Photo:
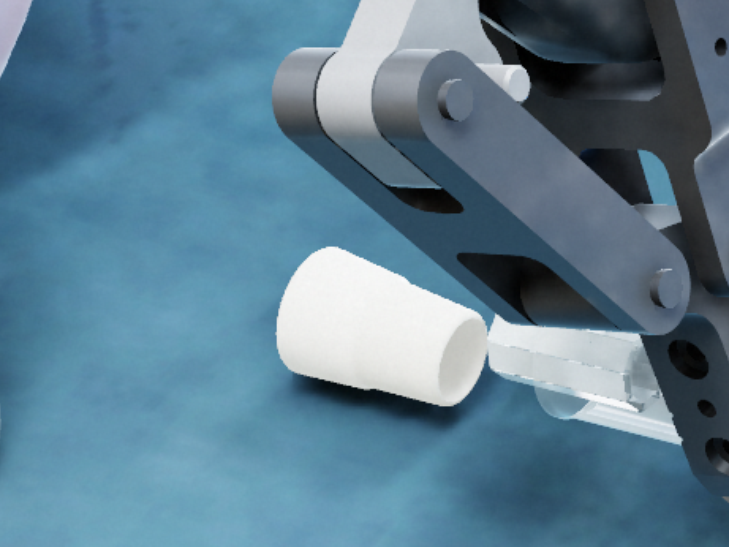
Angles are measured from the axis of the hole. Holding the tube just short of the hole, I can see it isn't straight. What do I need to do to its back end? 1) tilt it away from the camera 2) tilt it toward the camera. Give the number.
1
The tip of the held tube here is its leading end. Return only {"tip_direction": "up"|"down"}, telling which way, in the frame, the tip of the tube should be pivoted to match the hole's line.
{"tip_direction": "up"}
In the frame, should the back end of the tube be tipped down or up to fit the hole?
down
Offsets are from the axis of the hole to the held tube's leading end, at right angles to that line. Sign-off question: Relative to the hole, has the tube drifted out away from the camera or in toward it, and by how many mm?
Out away from the camera, 3.5 mm
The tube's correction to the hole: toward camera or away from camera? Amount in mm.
Toward camera, 3.5 mm.
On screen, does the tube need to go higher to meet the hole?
No
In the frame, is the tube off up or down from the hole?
up
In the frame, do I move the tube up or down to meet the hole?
down
